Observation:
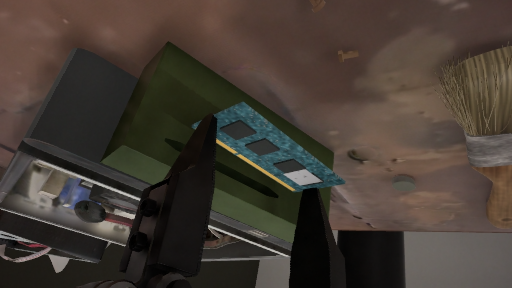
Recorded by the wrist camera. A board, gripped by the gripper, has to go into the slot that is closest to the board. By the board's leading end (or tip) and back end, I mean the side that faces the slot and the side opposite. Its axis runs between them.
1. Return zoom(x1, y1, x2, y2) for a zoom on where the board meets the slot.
zoom(110, 38, 360, 288)
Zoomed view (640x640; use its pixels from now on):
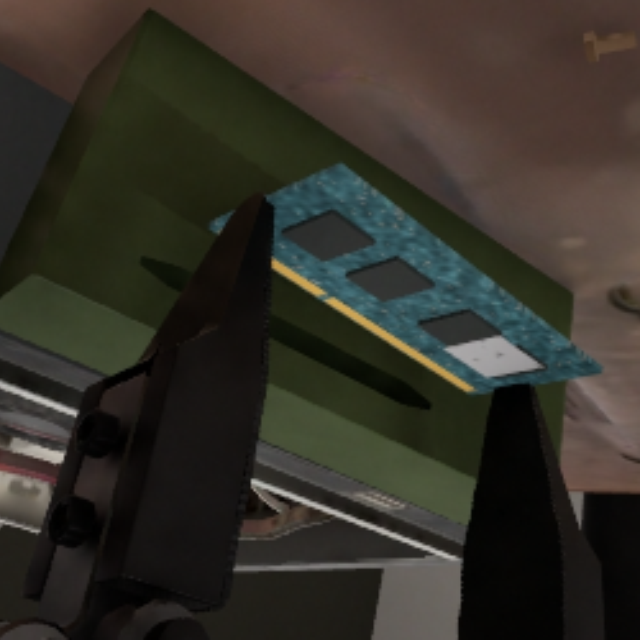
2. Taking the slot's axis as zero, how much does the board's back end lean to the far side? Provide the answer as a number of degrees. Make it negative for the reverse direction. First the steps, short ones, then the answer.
Leading end at (356, 319)
20 mm back along its center line: (441, 296)
If it were straight, that would be at (432, 291)
The difference has a component of 7.5 px to the far side
At about 4.18 px/mm, that's 7.5 / 4.18 = 1.8 mm
Its back end leans asin(1.8 / 20) = 5° that way, so its leading end points to the near side
Answer: 5
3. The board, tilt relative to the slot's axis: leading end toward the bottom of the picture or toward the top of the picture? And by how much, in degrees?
4° up
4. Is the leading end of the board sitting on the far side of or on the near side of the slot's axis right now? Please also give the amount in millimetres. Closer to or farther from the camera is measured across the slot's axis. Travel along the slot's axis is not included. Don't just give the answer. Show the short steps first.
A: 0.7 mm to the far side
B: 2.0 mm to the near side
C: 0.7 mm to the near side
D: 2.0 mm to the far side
Leading end at (356, 319), slot at (301, 341)
Gap along the axis ≈ 14.8 mm
Pushed straight in, it lands at (308, 337)
Its miss has a component of 8.2 px to the far side
Scale that way ≈ 4.16 px/mm
Offset = 8.2 / 4.16 = 2.0 mm
Answer: D
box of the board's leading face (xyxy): [207, 221, 471, 395]
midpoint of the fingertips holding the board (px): (401, 290)
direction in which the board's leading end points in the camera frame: [-0.72, 0.23, 0.66]
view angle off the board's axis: 47°
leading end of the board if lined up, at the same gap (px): (348, 323)
